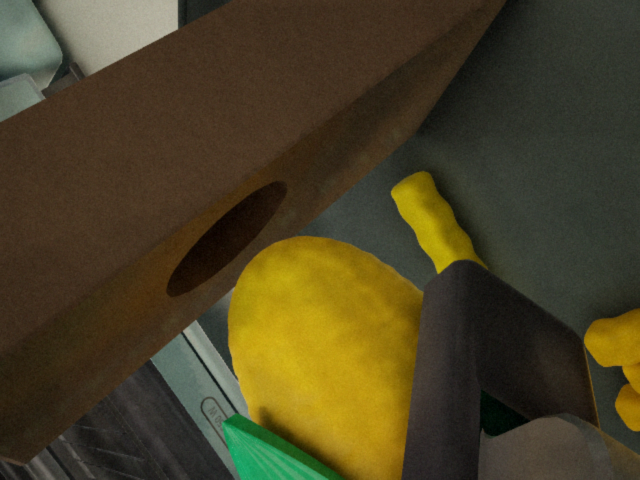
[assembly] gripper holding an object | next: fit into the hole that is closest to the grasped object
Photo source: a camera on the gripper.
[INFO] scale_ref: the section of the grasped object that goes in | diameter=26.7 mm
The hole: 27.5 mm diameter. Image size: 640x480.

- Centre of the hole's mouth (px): [229, 239]
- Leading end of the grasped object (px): [264, 254]
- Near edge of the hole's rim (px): [213, 224]
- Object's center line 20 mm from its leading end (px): [336, 352]
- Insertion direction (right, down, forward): [-0.71, -0.70, 0.13]
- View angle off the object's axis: 70°
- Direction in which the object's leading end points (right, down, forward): [-0.59, -0.75, 0.30]
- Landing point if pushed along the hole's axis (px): [237, 227]

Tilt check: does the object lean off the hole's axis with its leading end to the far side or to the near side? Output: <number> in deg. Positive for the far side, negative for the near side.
+10

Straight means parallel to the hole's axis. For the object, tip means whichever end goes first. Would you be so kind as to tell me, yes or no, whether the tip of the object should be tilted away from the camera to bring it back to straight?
No

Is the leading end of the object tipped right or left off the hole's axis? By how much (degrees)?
Right, 8°

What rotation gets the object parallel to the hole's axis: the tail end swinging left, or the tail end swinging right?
Right

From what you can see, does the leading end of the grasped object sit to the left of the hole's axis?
No

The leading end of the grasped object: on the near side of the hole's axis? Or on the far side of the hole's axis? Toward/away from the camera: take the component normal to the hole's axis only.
Near side

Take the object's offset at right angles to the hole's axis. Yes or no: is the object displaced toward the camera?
Yes
